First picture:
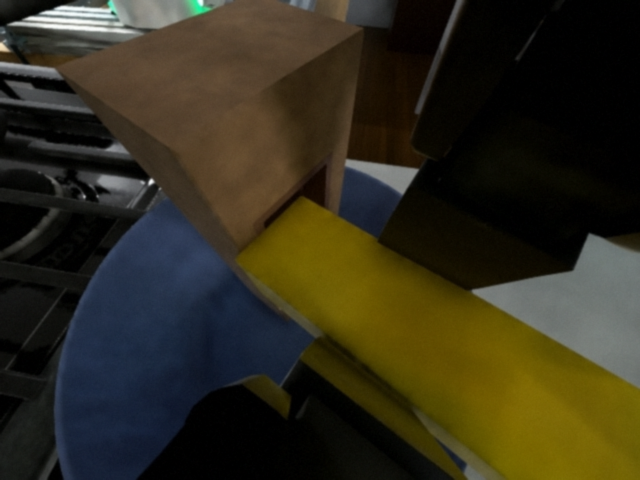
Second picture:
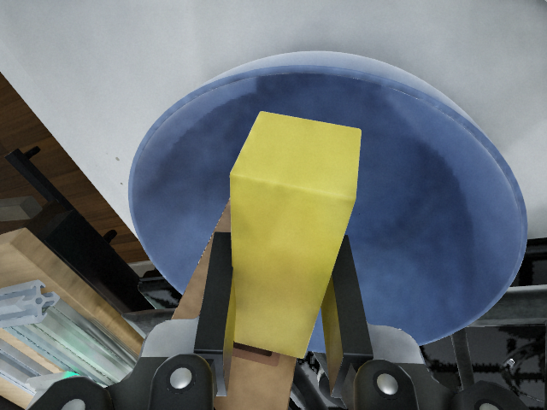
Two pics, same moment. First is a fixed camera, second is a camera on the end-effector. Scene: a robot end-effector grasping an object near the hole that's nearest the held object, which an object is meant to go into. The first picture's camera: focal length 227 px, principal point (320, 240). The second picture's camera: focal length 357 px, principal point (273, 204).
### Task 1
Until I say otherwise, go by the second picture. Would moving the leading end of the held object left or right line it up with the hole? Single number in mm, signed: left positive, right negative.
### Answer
12.3
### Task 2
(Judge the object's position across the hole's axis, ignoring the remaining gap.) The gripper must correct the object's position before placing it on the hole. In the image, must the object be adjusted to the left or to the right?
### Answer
To the left
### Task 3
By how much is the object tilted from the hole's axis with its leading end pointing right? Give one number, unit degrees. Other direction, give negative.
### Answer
0
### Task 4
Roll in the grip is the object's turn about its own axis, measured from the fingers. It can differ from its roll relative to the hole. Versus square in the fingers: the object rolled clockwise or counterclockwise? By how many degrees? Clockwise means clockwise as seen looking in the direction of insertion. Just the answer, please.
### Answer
Clockwise, 12 degrees
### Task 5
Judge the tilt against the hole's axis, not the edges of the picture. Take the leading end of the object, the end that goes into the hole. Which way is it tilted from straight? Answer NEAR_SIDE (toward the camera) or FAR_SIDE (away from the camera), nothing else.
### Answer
FAR_SIDE
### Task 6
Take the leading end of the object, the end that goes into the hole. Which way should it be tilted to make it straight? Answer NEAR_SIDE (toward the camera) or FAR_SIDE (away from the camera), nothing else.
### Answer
NEAR_SIDE
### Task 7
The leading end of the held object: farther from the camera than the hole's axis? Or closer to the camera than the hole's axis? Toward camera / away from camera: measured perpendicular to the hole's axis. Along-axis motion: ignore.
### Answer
Closer
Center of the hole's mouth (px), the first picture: (300, 218)
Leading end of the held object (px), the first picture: (279, 247)
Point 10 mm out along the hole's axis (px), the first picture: (324, 234)
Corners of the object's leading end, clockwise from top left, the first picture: (233, 258), (301, 193), (308, 240), (260, 292)
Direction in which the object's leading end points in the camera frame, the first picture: [-0.79, -0.50, 0.34]
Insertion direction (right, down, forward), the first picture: [-0.79, -0.54, 0.28]
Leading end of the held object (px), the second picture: (275, 318)
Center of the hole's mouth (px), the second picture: (244, 314)
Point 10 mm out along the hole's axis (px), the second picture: (244, 299)
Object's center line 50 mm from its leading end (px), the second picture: (288, 235)
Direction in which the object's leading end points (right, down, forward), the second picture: [-0.07, 0.70, 0.71]
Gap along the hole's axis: 1.5 mm
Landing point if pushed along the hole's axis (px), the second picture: (275, 320)
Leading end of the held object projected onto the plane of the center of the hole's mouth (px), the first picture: (275, 244)
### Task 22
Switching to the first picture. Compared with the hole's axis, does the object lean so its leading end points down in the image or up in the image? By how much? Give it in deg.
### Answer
Down, 1 degree
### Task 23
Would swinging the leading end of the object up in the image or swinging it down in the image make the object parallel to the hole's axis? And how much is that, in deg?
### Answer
Up, 1 degree
